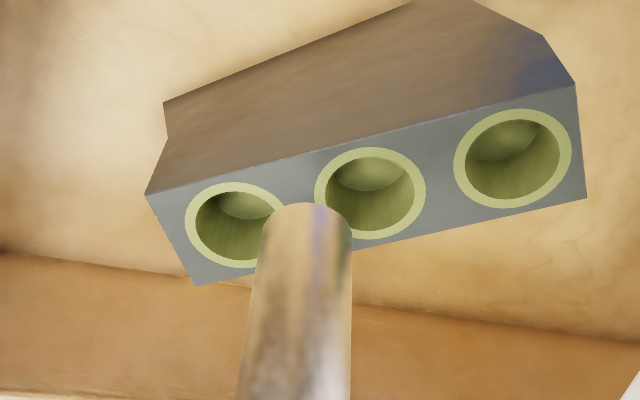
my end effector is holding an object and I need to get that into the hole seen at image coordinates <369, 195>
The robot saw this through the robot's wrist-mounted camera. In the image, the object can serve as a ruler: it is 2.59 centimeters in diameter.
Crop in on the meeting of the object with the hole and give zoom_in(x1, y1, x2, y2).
zoom_in(130, 20, 510, 400)
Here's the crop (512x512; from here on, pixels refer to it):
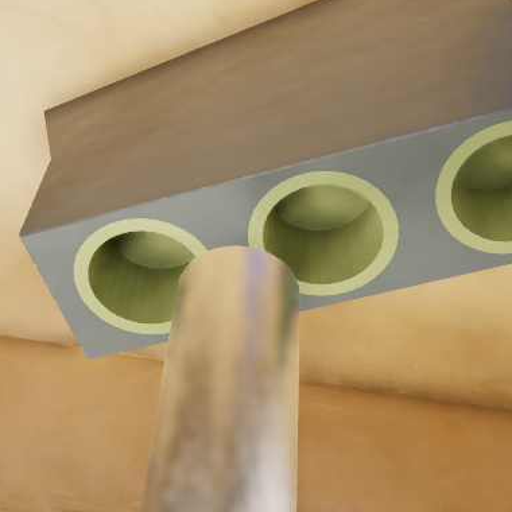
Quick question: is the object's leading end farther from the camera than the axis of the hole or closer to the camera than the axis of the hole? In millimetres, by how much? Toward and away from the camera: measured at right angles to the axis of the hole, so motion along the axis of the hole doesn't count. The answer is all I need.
Closer, 7.9 mm
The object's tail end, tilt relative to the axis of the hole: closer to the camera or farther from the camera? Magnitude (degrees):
Farther, 6°
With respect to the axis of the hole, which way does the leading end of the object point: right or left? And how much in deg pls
Right, 1°
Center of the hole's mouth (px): (323, 236)
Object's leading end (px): (239, 287)
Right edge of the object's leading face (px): (299, 288)
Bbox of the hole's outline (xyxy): [262, 184, 383, 284]
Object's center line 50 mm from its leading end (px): (221, 490)
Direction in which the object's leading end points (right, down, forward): [0.05, -0.66, 0.75]
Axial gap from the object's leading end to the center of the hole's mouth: 30.7 mm
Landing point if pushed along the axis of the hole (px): (244, 209)
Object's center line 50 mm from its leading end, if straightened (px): (227, 470)
